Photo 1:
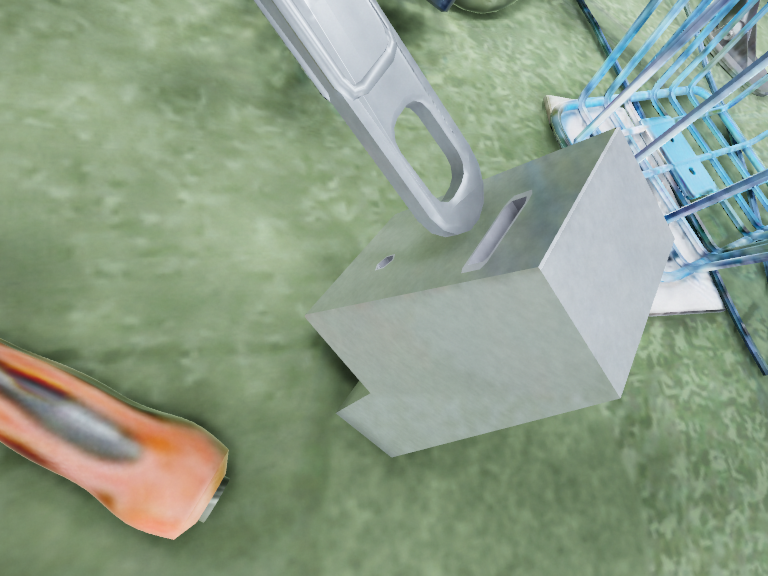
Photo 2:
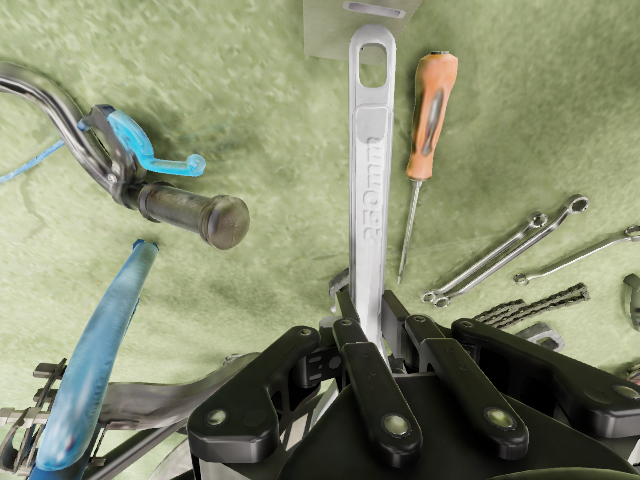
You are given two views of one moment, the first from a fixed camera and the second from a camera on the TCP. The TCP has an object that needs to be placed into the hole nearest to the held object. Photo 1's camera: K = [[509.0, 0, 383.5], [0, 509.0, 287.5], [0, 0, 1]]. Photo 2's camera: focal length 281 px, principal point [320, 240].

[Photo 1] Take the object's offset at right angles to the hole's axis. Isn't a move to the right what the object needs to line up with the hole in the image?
Yes

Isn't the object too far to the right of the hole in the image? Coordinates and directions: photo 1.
No

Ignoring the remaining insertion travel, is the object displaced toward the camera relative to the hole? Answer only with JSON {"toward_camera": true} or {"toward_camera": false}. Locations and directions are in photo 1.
{"toward_camera": false}

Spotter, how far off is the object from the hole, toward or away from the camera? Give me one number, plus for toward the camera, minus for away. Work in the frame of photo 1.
-2.3 mm

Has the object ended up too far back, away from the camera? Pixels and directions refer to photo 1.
Yes

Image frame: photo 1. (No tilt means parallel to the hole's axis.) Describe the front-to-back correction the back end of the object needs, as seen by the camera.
Leaning away from the camera

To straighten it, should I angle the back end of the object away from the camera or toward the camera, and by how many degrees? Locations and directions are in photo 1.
Away from the camera, 8 degrees

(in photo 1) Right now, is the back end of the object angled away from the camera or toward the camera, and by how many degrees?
Toward the camera, 8 degrees
